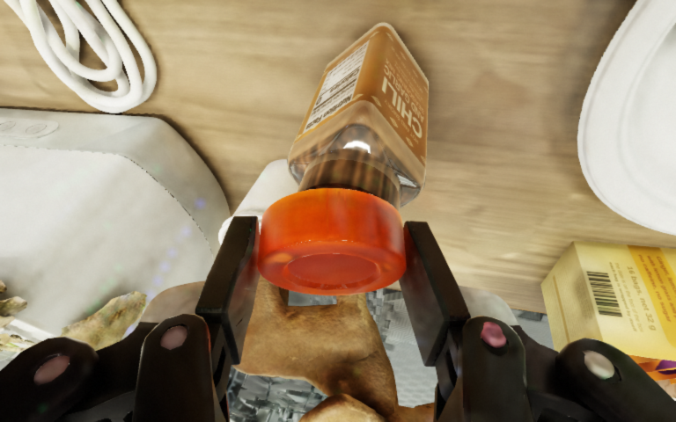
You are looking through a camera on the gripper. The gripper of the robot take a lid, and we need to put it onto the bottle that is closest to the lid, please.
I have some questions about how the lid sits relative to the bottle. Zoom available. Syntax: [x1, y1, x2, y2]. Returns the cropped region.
[230, 100, 450, 320]
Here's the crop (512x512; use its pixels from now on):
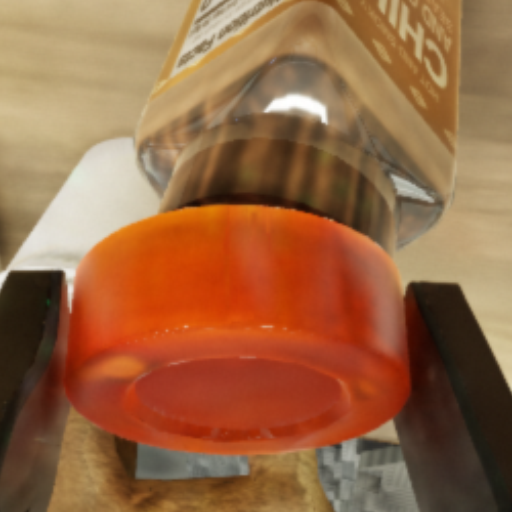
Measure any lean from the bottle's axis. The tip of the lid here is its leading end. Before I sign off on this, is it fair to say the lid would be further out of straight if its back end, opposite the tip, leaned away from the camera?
Yes
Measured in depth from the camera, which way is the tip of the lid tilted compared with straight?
Toward the camera
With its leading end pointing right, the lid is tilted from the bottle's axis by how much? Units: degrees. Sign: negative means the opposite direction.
-12
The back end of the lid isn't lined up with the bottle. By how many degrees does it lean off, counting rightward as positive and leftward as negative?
+12°
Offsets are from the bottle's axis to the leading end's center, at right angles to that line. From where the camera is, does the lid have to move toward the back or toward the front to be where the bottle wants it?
back
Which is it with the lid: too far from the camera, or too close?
Too close to the camera, 6 mm.
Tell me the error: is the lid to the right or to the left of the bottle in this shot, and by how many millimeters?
To the left, 3 millimeters
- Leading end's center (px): (238, 298)
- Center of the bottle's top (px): (265, 282)
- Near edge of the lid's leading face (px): (263, 203)
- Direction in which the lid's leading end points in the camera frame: [0.00, -0.85, 0.53]
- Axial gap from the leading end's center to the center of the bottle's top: 8 mm
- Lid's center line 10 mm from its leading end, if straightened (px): (223, 359)
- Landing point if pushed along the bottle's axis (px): (249, 254)
